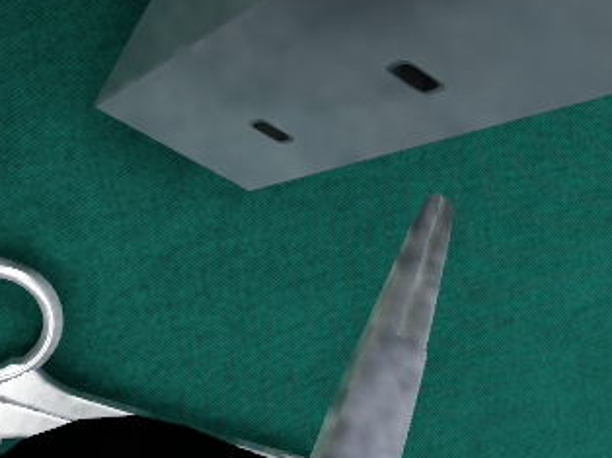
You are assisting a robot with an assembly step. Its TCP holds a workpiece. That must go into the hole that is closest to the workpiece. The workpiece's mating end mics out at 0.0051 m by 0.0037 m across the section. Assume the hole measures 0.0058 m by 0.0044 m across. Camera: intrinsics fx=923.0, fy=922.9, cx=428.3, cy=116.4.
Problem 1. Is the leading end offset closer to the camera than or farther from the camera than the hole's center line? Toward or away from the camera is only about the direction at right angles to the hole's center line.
closer

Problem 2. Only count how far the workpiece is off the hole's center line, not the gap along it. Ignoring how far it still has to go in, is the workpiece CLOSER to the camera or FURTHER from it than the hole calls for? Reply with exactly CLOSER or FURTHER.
CLOSER

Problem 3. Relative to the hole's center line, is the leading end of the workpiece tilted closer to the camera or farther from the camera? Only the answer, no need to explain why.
farther

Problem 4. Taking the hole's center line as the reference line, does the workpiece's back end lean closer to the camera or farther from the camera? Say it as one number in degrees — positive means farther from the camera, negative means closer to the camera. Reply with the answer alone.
-21

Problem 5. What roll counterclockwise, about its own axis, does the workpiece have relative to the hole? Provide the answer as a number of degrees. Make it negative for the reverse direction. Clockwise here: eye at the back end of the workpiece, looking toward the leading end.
16

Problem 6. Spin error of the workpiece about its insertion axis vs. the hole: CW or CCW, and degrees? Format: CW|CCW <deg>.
CCW 16
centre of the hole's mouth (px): x=415, y=77
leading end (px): x=441, y=198
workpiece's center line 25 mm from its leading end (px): x=375, y=394
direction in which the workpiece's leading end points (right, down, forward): [0.25, -0.65, 0.71]
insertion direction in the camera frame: [0.31, -0.85, 0.42]
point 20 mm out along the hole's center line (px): x=359, y=223
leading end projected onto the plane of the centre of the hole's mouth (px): x=482, y=79
